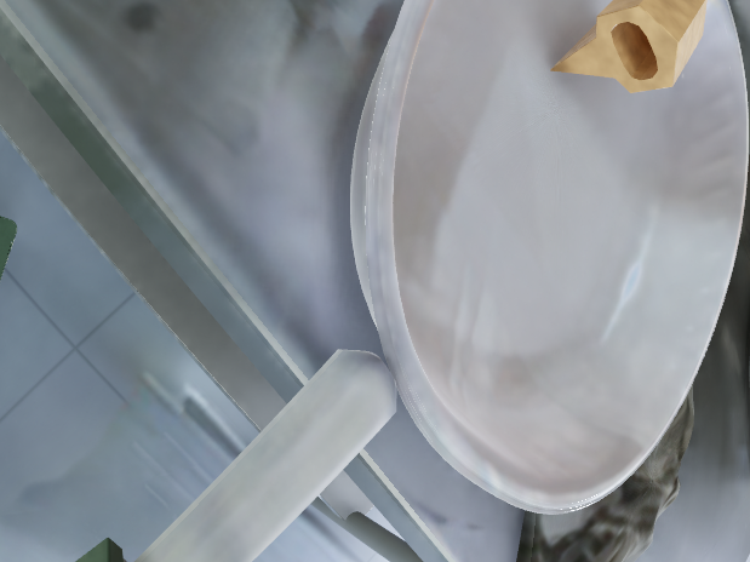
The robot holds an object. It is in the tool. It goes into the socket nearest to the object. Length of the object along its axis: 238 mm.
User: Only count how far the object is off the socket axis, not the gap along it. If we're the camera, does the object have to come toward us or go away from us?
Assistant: toward us
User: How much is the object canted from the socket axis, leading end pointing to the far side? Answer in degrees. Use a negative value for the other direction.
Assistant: +1
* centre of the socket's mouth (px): [634, 51]
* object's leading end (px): [380, 367]
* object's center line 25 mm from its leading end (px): [310, 441]
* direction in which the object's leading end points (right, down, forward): [0.70, -0.66, 0.28]
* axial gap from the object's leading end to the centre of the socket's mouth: 174 mm
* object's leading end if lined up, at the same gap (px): [372, 355]
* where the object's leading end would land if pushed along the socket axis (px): [638, 60]
